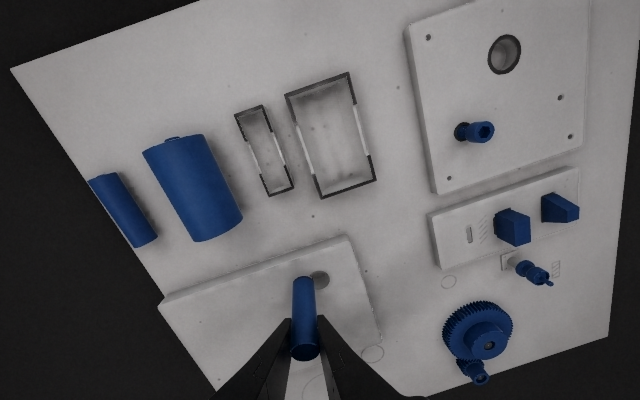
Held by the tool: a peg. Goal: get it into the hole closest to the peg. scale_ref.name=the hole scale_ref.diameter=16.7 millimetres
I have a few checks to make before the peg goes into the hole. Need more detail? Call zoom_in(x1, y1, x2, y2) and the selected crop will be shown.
zoom_in(250, 220, 390, 360)
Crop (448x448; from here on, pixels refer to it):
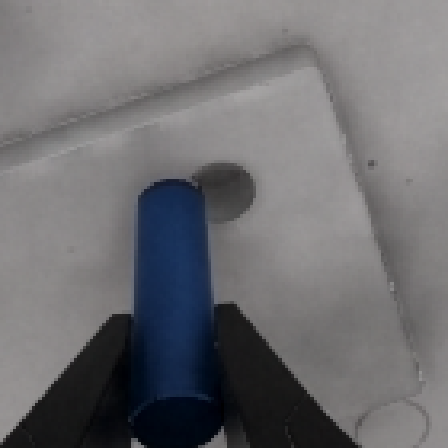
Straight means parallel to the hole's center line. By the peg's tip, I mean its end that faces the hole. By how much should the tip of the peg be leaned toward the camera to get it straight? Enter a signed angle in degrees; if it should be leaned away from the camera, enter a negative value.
-7°
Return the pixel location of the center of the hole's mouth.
(220, 193)
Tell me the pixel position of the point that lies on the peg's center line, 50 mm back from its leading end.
(177, 425)
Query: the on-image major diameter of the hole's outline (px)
71 px
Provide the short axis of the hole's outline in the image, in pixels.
60 px
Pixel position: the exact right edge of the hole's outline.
(255, 189)
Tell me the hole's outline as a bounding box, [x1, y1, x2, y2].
[185, 162, 255, 222]
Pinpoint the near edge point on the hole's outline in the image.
(218, 162)
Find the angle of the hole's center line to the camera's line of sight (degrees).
37 degrees
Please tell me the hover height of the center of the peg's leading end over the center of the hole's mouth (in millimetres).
3.0 mm
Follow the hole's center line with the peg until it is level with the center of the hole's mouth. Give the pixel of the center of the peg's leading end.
(170, 196)
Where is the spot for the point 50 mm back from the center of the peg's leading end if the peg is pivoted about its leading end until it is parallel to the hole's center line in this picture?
(176, 399)
